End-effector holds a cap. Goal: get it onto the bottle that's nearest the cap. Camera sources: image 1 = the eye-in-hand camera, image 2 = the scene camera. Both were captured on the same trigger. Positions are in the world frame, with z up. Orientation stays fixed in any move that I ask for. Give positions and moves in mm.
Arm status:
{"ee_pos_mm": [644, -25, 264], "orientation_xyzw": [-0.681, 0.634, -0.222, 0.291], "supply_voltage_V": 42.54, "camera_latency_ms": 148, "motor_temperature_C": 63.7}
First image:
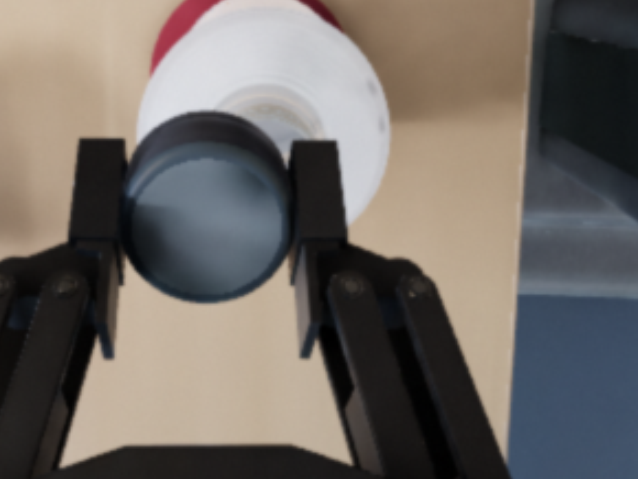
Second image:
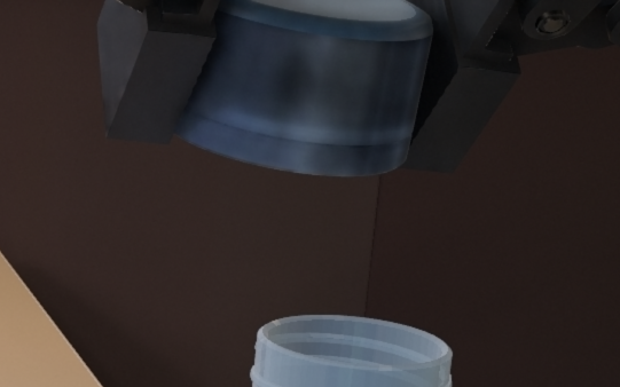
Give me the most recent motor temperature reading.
63.7 C
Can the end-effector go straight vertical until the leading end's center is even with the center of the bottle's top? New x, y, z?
[644, -25, 239]
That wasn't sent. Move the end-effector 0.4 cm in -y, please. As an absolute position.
[644, -29, 264]
